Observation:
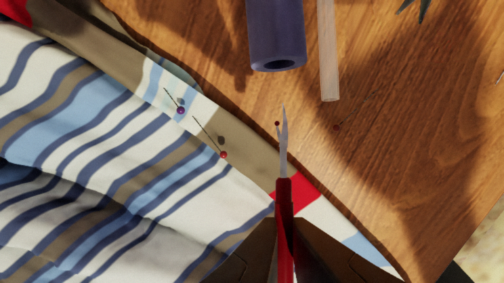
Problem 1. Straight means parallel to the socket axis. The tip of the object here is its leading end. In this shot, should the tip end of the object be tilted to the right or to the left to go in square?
It should be tilted to the left.
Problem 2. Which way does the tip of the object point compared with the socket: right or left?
Right
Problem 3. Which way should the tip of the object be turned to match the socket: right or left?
Left
